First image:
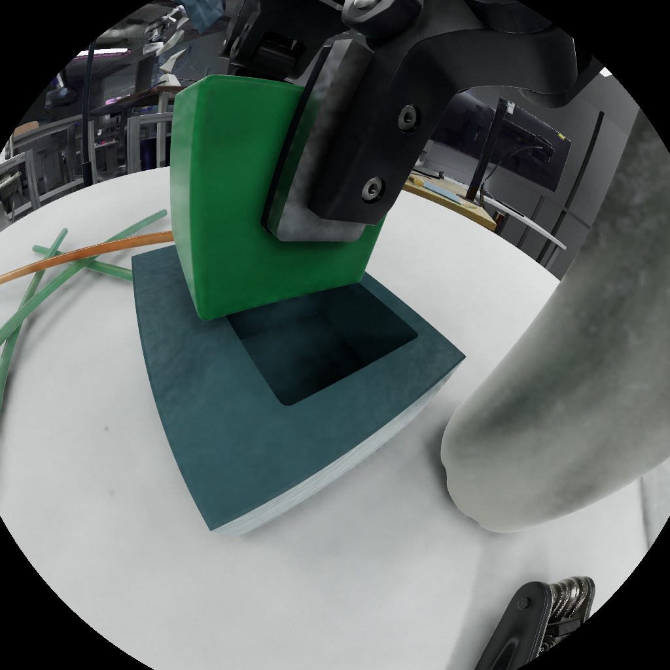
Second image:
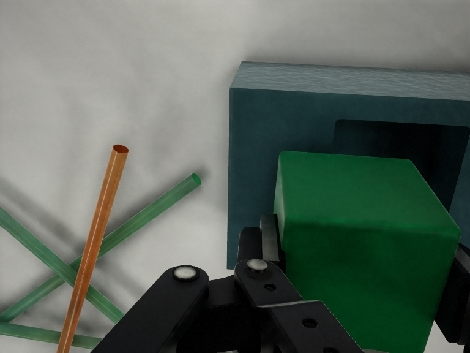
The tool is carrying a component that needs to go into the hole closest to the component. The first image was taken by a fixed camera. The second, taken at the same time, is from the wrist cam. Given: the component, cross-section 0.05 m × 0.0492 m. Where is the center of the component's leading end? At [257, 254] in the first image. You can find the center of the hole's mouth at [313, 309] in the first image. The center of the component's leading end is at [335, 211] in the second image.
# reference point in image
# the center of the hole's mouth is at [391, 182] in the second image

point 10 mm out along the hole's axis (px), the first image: [319, 283]
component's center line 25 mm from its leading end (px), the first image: [267, 179]
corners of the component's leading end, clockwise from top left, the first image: [172, 234], [290, 218], [361, 284], [201, 325]
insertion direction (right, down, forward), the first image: [-0.20, 0.70, 0.68]
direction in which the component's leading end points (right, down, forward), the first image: [-0.25, 0.67, 0.70]
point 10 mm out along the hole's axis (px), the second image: [395, 194]
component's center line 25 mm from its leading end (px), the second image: [345, 247]
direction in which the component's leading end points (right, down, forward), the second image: [0.05, -0.44, 0.90]
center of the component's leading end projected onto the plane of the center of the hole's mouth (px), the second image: [333, 198]
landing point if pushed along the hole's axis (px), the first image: [256, 280]
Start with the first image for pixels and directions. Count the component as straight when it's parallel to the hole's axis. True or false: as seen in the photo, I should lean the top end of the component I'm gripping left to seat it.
True
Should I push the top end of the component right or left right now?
Left
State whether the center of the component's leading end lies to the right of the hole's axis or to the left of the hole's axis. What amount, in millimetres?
left, 19.7 mm
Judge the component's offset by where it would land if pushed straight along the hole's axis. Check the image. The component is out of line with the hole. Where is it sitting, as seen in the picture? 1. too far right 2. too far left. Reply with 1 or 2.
2
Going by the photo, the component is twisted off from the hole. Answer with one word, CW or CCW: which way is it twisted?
CW
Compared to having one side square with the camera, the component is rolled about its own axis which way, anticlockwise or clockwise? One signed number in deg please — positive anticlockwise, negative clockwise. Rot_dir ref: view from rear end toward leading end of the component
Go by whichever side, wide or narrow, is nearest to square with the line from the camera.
25
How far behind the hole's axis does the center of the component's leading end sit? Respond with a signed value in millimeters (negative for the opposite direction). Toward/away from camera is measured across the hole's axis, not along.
13.2
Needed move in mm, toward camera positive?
13.2 mm
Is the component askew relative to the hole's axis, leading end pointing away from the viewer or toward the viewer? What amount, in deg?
away, 3°
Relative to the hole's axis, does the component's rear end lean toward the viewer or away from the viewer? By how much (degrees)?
toward, 3°
